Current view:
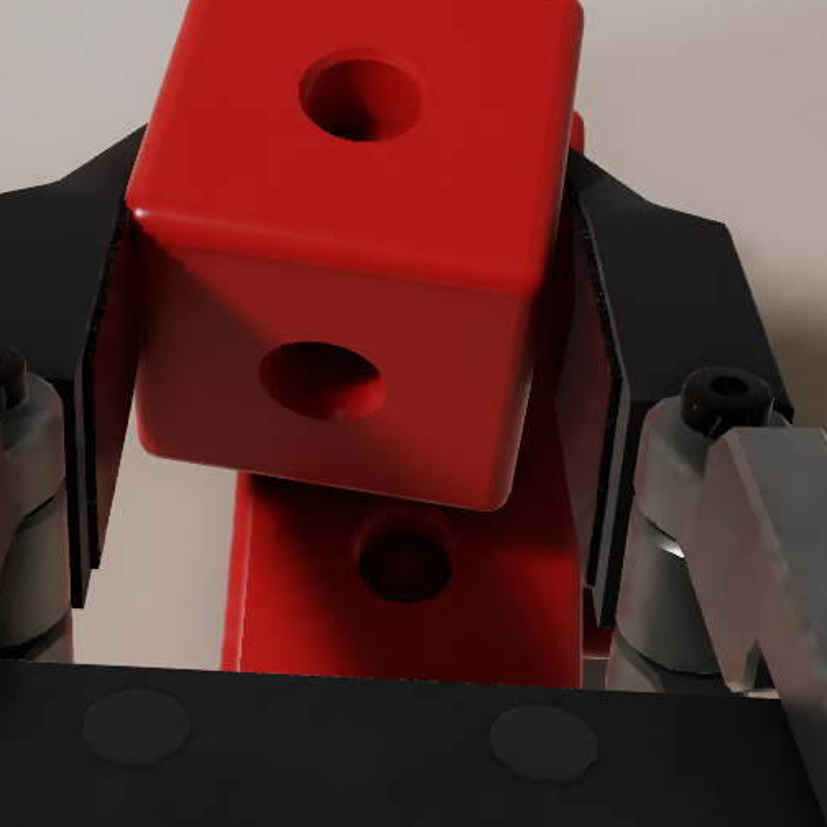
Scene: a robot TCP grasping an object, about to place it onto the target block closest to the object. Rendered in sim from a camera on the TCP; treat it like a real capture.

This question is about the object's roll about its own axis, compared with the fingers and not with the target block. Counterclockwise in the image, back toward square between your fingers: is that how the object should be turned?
Yes
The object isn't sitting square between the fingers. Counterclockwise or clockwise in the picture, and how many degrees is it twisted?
Clockwise, 8.4°
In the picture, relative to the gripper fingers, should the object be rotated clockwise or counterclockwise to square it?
It should be rotated counterclockwise.
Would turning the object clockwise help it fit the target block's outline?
No.
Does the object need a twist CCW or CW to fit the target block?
It needs a 6.5° twist CCW.
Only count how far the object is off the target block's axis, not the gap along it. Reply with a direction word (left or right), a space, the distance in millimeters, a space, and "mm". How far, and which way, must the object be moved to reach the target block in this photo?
right 7.1 mm
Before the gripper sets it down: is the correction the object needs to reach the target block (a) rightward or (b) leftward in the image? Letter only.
a
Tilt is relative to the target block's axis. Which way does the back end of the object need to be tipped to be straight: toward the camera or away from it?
The back end needs to be tipped toward the camera.
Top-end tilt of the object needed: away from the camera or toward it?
The top end needs tilting 14.4° toward the camera.
